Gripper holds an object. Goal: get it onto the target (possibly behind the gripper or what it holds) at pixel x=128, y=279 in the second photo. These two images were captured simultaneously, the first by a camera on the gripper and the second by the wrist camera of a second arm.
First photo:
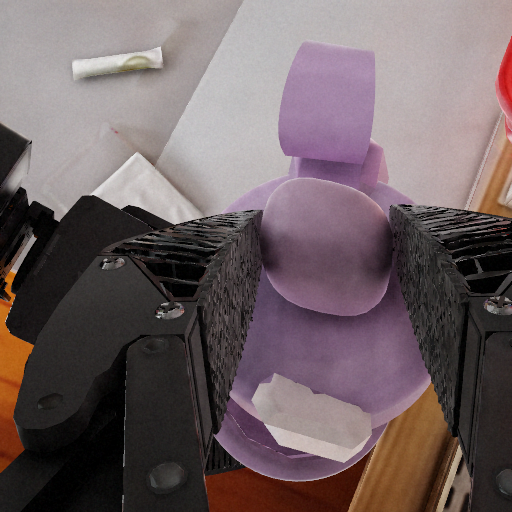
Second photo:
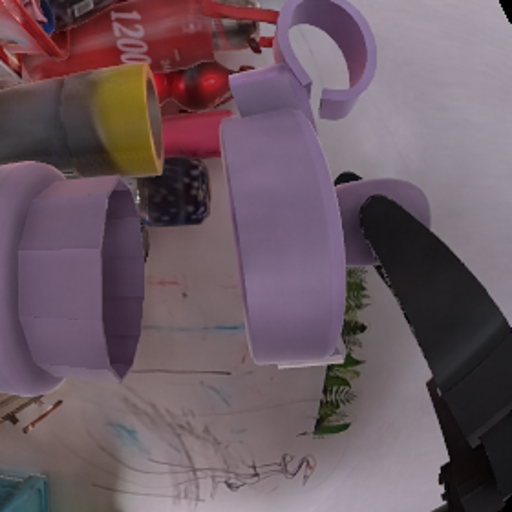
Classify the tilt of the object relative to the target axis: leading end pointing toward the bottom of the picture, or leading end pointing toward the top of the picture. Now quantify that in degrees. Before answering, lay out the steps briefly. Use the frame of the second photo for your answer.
Leading end at [245, 240]
50 mm back along its center line: [384, 219]
If it were straight, that would be at [376, 238]
The difference has a component of 16.2 px toward the top of the picture
At about 3.08 px/mm, that's 16.2 / 3.08 = 5.3 mm
Its tail end leans asin(5.3 / 50) = 6° that way, so its leading end points toward the bottom of the picture
Answer: 6° down

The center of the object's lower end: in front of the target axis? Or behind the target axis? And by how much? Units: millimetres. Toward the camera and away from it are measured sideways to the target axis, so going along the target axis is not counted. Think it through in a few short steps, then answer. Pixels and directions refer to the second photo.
Leading end at [245, 240], target at [128, 279]
Gap along the axis ≈ 41.8 mm
Pushed straight on, it lands at [126, 244]
Its miss has a component of 1.4 px toward the viewer
Scale that way ≈ 0.6 px/mm
Offset = 1.4 / 0.6 = 2.3 mm
Answer: 2.3 mm in front

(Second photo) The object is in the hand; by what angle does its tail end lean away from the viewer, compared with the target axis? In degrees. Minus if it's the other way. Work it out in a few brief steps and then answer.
If it were straight, the object would be seen about 97° from end-on
It's seen about 86° from end-on
Its tail end leans 97 - 86 = 11° toward the viewer, so its leading end points away from the viewer
Answer: -11

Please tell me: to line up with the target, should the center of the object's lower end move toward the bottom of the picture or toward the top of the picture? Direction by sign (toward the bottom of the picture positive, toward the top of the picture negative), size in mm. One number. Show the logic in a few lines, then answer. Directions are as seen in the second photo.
Leading end at [245, 240], target at [128, 279]
Gap along the axis ≈ 41.8 mm
Pushed straight on, it lands at [126, 244]
Its miss has a component of 35.2 px toward the top of the picture
Scale that way ≈ 2.84 px/mm
Offset = 35.2 / 2.84 = 12.4 mm
Answer: 12.4
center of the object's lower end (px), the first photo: [321, 312]
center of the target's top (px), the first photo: [302, 364]
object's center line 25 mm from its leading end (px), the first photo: [318, 280]
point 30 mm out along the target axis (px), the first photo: [310, 354]
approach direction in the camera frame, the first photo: [-0.01, 0.30, 0.95]
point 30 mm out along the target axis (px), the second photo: [212, 278]
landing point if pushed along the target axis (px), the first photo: [308, 333]
